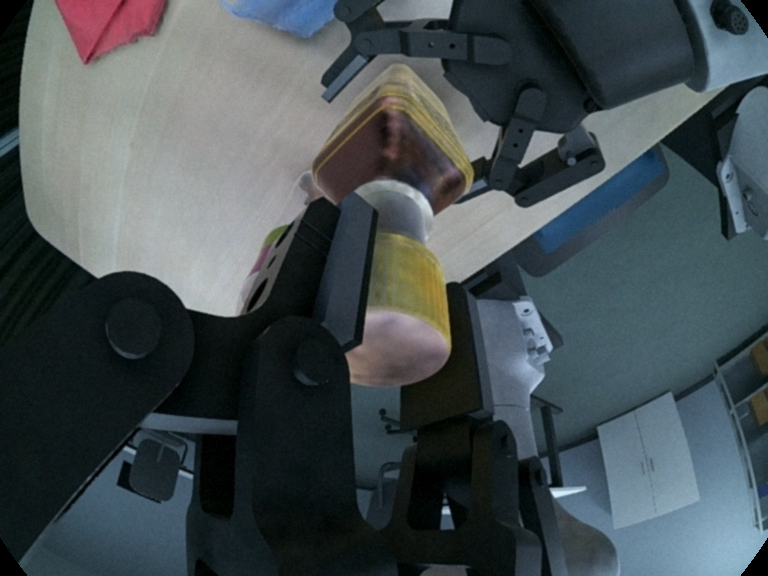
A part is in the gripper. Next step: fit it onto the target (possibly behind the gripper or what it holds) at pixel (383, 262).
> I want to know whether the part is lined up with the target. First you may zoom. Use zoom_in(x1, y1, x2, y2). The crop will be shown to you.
zoom_in(260, 170, 520, 430)
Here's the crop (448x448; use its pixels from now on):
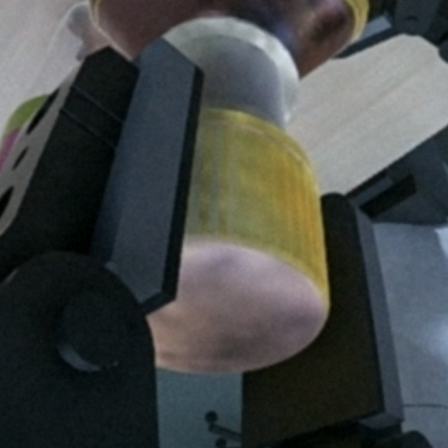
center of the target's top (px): [213, 159]
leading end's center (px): [210, 194]
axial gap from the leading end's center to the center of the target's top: 12.4 mm
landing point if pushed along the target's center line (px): [214, 141]
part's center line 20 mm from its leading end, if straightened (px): [200, 307]

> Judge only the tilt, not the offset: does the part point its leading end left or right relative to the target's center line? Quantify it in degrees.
left, 1°

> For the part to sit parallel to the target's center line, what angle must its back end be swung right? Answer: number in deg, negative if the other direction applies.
-1

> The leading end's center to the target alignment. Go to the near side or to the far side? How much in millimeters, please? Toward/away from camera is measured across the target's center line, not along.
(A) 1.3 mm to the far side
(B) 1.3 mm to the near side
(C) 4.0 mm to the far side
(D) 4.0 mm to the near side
C

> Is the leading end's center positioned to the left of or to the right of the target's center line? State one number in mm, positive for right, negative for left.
0.0
